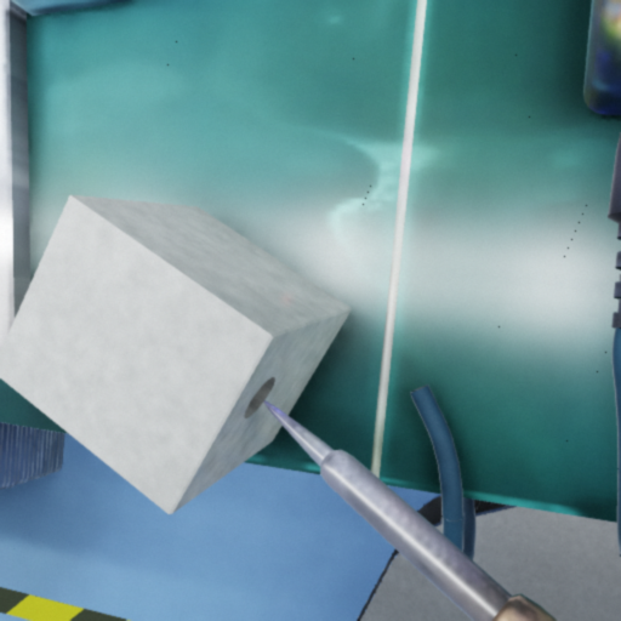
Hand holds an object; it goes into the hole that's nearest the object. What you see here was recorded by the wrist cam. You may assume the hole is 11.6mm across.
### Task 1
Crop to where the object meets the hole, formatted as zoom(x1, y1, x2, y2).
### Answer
zoom(220, 360, 350, 490)
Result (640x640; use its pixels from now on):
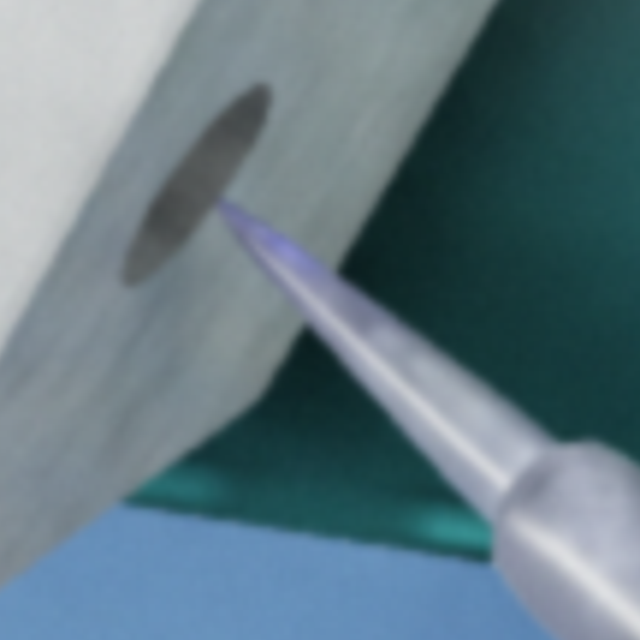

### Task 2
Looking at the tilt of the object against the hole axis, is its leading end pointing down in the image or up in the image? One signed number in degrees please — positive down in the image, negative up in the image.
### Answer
-5.5

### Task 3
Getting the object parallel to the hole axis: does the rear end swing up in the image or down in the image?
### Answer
up

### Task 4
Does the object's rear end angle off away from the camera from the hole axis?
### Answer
no

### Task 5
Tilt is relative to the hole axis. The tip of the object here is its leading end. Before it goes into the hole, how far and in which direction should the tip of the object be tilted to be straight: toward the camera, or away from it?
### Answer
13.9° toward the camera
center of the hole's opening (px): (197, 185)
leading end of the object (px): (219, 203)
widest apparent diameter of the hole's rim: 248 px
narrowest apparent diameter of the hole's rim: 54 px
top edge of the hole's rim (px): (269, 84)
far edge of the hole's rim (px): (218, 200)
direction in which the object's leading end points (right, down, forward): [-0.70, -0.54, 0.47]
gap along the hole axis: 1.3 mm
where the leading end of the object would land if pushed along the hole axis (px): (197, 187)
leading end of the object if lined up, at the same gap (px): (219, 201)
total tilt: 14.9 degrees
